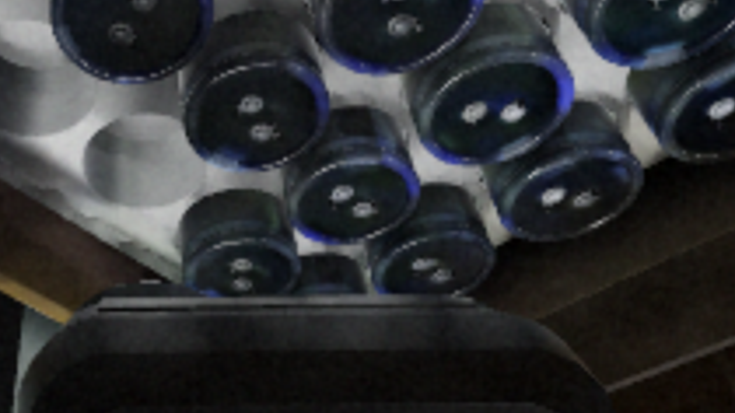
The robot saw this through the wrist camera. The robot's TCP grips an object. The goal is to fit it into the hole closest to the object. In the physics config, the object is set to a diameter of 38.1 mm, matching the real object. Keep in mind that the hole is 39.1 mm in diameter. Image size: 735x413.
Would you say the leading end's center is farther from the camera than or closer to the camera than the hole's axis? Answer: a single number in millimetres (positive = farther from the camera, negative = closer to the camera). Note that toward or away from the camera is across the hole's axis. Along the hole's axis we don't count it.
-9.8

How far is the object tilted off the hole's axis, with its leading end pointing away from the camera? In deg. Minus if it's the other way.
-4

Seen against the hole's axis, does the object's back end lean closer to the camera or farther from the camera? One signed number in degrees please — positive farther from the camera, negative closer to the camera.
4

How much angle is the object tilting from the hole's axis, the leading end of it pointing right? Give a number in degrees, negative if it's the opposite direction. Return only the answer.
1
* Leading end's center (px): [150, 323]
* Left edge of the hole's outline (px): [81, 166]
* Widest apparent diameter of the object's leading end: 157 px
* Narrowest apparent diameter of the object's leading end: 83 px
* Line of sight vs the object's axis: 58°
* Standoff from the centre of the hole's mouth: 67.4 mm
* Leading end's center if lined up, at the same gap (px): [150, 346]
